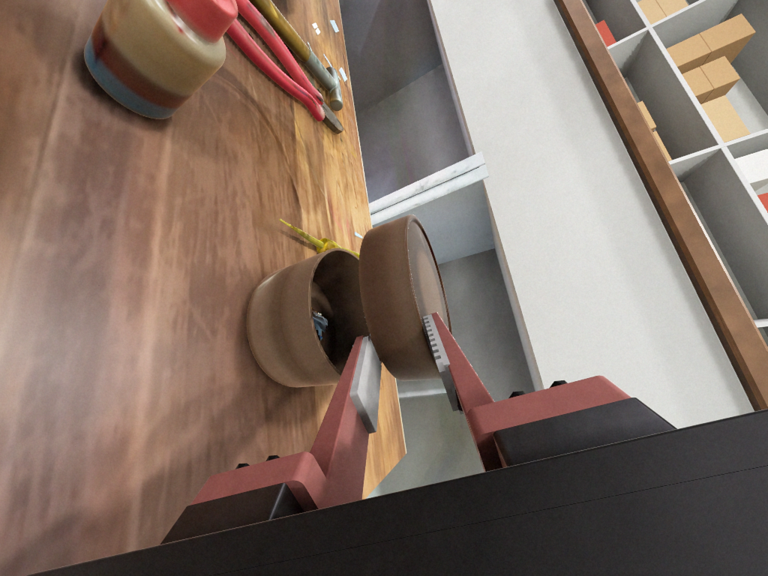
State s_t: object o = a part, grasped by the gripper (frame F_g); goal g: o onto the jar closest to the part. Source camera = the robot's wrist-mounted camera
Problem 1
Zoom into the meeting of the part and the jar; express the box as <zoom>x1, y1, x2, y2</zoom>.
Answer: <zoom>210, 190, 450, 430</zoom>
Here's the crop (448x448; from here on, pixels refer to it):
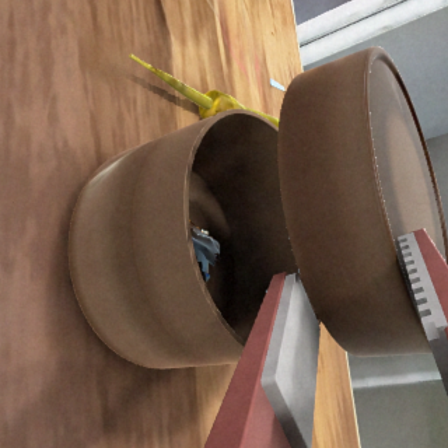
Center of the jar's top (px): (273, 228)
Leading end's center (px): (346, 208)
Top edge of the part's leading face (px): (316, 74)
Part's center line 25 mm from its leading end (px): (416, 193)
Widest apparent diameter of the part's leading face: 291 px
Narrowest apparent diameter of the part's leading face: 98 px
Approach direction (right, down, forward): [-0.88, 0.24, 0.40]
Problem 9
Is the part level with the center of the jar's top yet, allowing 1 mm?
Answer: No
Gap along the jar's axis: 34.3 mm
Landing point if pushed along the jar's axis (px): (264, 228)
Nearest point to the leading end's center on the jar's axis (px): (353, 208)
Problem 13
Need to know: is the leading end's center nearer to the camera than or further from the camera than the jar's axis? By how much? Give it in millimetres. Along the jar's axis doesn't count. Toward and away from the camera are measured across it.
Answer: Nearer, 6.1 mm
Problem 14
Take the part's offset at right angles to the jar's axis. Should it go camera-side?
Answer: No.
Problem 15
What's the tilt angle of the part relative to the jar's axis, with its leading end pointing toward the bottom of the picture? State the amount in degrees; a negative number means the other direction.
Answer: -1
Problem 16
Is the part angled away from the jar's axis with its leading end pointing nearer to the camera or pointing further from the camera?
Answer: Nearer
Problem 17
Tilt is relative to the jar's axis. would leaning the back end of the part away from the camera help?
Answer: no
